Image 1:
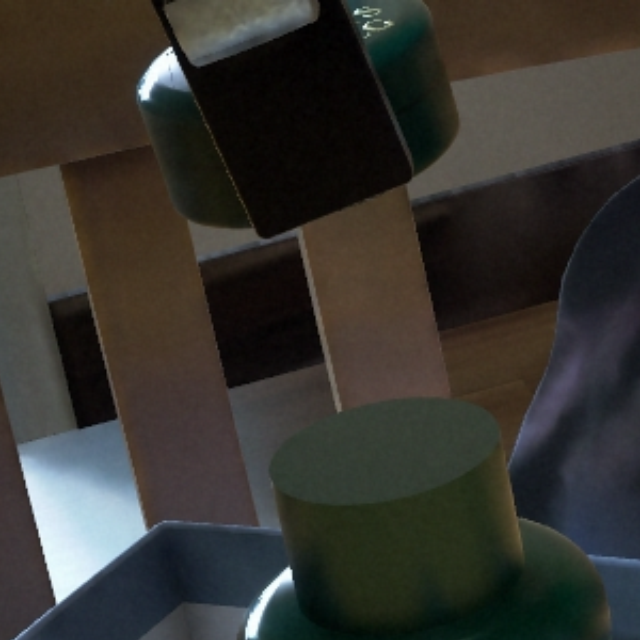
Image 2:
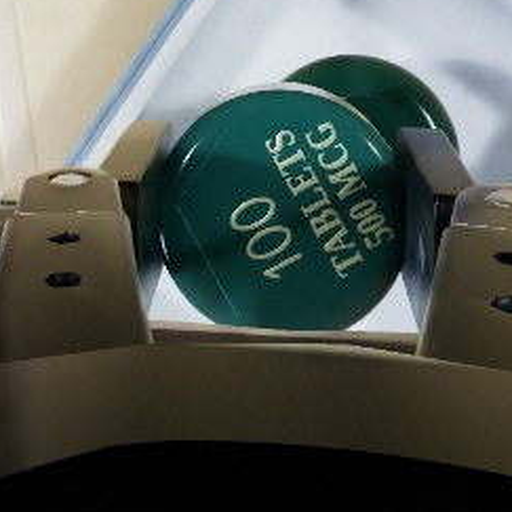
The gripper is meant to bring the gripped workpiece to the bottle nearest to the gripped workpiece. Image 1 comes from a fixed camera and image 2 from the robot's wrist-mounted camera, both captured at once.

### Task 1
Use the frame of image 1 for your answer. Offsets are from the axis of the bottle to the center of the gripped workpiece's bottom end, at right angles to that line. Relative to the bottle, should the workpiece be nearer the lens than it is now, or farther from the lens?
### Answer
Nearer
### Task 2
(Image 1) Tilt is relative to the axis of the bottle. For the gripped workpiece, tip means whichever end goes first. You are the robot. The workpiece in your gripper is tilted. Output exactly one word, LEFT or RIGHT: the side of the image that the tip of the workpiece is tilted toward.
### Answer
RIGHT
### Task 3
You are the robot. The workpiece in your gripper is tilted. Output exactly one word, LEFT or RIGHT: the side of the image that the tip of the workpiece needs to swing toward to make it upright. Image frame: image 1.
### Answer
LEFT
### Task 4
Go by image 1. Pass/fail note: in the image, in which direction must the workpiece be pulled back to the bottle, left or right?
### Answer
Right
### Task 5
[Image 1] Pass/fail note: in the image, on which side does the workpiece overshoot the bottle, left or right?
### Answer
Left
